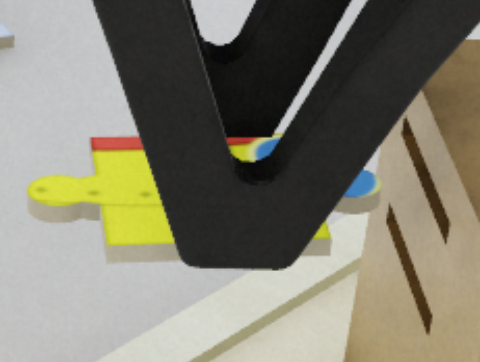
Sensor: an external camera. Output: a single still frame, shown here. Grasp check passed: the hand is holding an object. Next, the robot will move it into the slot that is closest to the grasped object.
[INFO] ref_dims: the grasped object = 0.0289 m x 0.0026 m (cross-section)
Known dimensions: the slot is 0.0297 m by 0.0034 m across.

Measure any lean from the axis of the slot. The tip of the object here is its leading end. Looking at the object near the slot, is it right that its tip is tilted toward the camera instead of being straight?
Yes

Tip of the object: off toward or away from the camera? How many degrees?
Toward, 2.2°

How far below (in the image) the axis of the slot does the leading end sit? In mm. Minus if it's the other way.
1.9

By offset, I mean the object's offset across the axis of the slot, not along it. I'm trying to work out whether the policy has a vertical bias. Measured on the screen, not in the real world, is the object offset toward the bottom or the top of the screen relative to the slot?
Bottom

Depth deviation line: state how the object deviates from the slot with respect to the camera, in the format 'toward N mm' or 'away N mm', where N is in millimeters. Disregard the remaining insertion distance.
away 1.9 mm

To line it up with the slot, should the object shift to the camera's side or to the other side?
the camera's side

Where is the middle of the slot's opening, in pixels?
(424, 177)

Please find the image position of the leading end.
(380, 189)

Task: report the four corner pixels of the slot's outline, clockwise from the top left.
(405, 113), (450, 223), (446, 245), (401, 134)

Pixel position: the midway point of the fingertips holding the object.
(222, 205)

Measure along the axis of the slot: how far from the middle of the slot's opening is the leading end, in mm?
5.6 mm

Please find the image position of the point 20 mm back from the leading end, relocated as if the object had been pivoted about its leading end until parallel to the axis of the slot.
(235, 184)

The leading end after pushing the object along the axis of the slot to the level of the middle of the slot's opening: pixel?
(420, 191)

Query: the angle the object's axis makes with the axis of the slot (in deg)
4.2
